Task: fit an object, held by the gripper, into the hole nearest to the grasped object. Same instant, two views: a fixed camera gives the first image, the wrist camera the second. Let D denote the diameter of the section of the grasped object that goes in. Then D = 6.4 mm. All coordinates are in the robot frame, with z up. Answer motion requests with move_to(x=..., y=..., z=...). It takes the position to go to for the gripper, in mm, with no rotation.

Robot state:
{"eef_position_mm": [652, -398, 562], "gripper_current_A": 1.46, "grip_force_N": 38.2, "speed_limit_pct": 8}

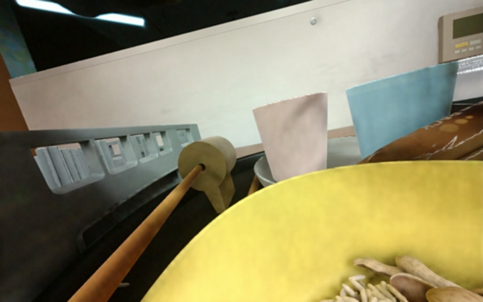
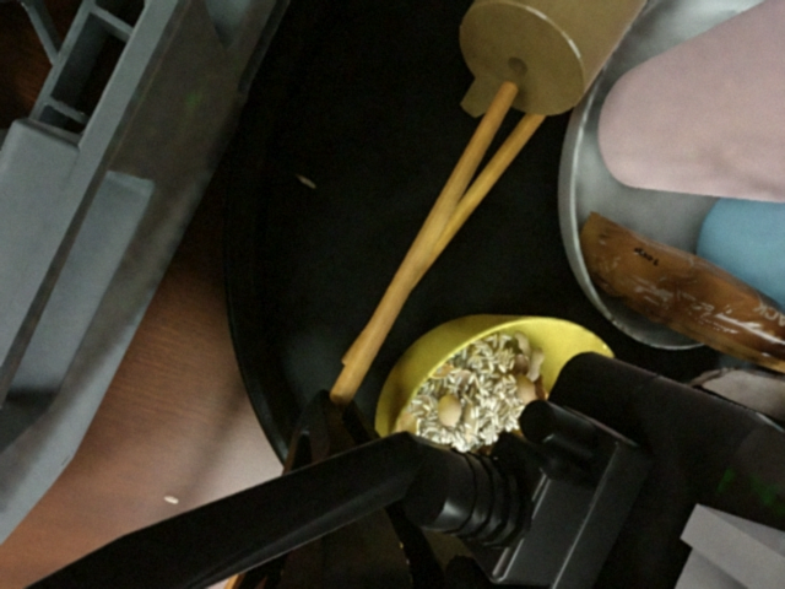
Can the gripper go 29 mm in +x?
move_to(x=681, y=-398, z=562)
